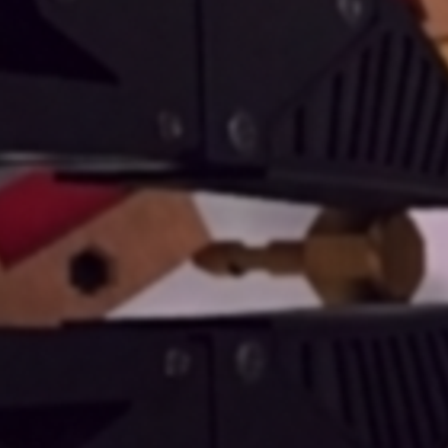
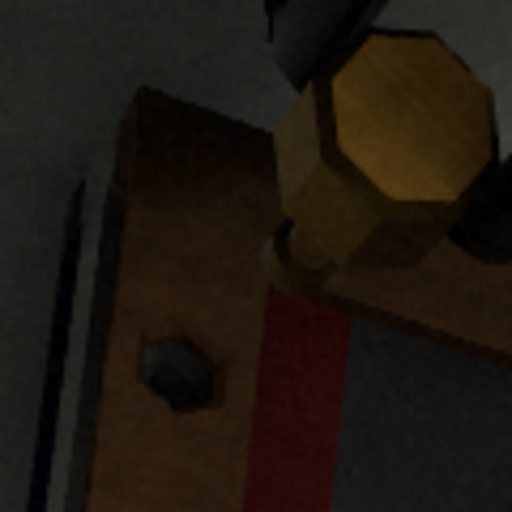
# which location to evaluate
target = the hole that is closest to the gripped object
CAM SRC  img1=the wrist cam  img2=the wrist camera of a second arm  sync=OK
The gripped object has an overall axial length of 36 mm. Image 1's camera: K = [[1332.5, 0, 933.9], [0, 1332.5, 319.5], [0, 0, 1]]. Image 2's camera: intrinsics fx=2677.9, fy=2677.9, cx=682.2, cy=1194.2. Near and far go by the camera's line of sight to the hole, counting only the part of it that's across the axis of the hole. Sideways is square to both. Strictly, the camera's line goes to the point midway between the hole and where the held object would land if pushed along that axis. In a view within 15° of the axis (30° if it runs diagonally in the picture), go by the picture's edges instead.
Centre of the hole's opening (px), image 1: (93, 273)
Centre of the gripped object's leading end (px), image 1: (195, 259)
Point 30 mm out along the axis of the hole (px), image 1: (234, 271)
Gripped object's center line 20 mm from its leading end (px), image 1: (307, 257)
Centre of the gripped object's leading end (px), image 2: (282, 279)
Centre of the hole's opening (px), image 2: (182, 367)
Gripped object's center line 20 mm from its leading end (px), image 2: (349, 197)
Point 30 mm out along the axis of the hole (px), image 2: (294, 226)
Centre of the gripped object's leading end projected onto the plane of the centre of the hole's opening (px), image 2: (200, 379)
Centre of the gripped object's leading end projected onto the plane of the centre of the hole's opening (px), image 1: (91, 261)
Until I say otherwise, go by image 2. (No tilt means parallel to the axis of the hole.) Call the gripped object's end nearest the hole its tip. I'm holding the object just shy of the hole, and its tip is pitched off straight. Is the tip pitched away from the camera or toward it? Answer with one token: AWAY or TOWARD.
AWAY
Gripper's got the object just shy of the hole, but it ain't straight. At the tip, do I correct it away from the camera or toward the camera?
Toward
